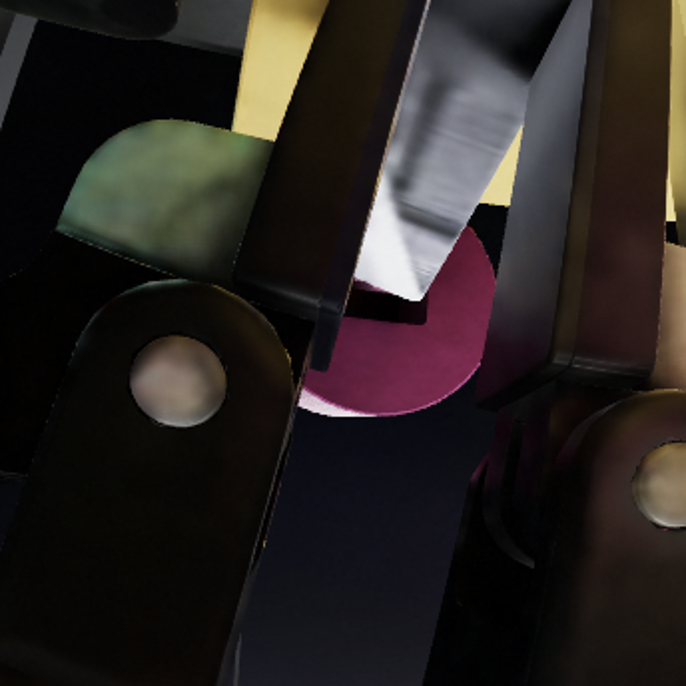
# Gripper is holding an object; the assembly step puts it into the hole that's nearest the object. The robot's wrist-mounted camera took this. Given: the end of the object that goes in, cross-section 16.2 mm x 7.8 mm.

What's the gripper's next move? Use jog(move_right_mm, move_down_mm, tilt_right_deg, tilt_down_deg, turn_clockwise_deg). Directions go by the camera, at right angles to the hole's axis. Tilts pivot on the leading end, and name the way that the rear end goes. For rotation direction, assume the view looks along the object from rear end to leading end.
jog(-1.2, 4.2, 5, 6, -16)

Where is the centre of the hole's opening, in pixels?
(380, 294)

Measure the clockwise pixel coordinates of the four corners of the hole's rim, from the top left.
(334, 261), (429, 274), (426, 326), (329, 314)

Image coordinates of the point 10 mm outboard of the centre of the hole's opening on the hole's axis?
(391, 286)

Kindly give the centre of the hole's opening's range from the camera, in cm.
15.7 cm

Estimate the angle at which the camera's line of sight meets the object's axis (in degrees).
19

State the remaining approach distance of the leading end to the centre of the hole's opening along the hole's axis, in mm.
1 mm

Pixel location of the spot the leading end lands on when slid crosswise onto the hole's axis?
(381, 293)

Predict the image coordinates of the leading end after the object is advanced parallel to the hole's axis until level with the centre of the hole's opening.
(386, 274)
